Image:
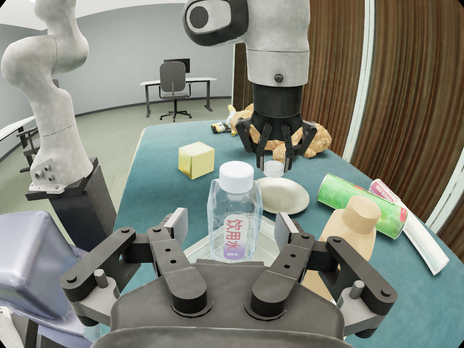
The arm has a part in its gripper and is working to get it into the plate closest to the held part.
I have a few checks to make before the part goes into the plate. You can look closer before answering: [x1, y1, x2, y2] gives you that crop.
[160, 140, 320, 300]
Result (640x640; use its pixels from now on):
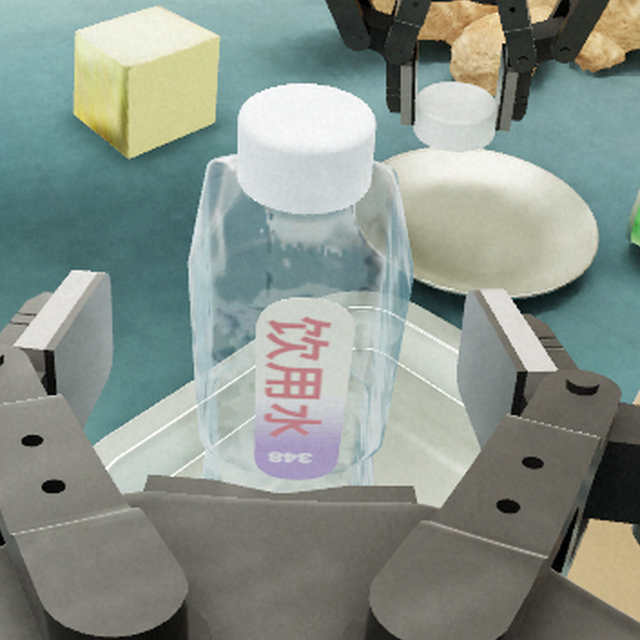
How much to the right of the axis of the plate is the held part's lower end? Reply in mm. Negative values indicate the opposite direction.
-19.7
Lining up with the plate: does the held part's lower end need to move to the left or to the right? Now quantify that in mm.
19.7 mm right
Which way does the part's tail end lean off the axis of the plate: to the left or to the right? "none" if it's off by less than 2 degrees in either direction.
Left
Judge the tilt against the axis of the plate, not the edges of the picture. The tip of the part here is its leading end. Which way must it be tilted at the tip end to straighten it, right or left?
left
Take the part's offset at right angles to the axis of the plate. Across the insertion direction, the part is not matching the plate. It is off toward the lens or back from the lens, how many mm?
Toward the lens, 10.7 mm.
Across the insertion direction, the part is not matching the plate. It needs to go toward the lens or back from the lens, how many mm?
Back from the lens, 10.7 mm.
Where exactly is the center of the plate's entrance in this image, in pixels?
(477, 212)
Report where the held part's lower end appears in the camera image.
(454, 130)
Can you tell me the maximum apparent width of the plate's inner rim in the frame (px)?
240
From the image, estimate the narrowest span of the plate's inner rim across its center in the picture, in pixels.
139
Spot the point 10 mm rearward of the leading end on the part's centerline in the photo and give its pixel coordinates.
(455, 112)
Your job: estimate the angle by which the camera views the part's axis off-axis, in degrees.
58
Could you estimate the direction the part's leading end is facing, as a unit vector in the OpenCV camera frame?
[0.03, 0.84, 0.54]
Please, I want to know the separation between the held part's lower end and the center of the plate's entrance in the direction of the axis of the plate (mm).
52.3
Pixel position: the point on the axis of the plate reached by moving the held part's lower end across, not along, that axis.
(495, 126)
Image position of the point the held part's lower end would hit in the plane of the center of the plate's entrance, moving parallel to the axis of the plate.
(439, 216)
